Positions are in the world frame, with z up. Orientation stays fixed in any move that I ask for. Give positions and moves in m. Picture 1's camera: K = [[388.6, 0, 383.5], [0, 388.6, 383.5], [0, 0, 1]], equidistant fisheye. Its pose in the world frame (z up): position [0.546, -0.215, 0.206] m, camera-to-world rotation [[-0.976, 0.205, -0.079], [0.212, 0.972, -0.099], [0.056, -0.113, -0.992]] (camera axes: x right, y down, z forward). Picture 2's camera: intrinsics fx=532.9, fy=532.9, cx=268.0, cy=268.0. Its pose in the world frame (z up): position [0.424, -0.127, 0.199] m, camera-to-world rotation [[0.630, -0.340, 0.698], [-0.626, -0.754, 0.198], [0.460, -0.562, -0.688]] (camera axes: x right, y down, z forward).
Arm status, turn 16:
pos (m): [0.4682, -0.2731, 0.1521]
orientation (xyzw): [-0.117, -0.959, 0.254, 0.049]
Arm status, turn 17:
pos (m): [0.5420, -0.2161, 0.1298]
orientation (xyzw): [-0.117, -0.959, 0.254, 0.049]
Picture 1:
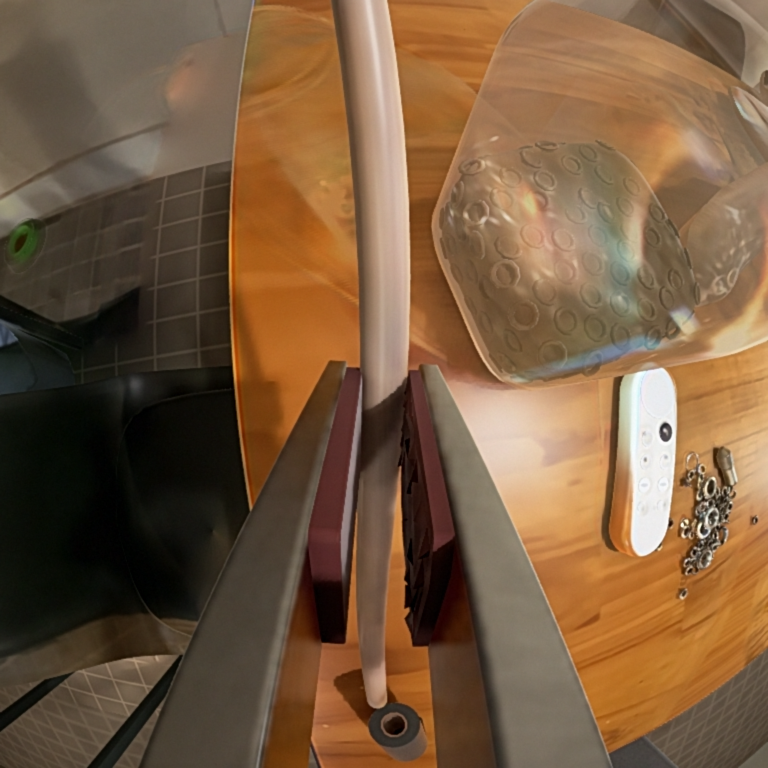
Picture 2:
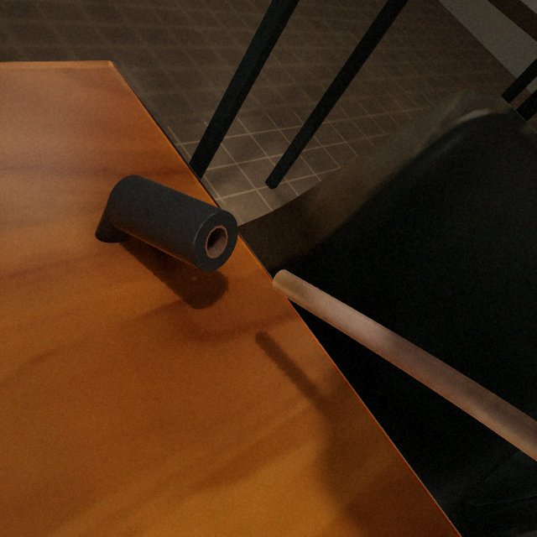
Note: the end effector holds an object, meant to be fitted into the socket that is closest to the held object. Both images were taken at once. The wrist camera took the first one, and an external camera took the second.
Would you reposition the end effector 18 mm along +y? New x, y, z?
[0.5420, -0.1981, 0.1298]

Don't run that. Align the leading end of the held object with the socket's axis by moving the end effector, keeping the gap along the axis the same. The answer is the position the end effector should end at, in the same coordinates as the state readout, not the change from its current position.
[0.5396, -0.2133, 0.1345]
